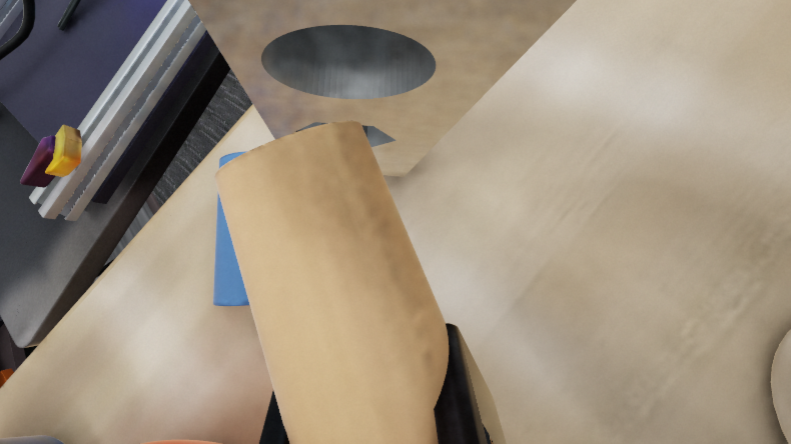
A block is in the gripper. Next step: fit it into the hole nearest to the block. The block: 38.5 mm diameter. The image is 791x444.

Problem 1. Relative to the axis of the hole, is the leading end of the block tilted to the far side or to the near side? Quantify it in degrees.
Near side, 3 degrees
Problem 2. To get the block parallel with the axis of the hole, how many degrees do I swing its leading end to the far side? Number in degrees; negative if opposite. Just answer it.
3
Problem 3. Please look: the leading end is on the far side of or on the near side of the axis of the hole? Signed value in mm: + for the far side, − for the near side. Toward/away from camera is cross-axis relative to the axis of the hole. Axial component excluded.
13.8
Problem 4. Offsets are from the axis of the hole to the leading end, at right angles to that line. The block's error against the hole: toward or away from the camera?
Away
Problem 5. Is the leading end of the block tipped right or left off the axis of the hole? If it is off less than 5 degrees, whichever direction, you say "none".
Left
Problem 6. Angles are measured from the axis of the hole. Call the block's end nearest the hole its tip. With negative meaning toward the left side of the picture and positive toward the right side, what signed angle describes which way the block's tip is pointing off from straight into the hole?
-25°
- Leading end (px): [289, 150]
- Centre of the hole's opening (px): [345, 69]
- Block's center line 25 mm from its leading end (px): [325, 254]
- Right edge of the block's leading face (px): [361, 124]
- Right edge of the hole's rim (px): [433, 76]
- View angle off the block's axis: 80 degrees
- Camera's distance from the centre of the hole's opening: 9.0 cm
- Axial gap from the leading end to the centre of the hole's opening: 17.0 mm
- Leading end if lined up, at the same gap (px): [341, 142]
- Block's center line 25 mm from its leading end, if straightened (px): [277, 261]
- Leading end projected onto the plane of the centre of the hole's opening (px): [296, 86]
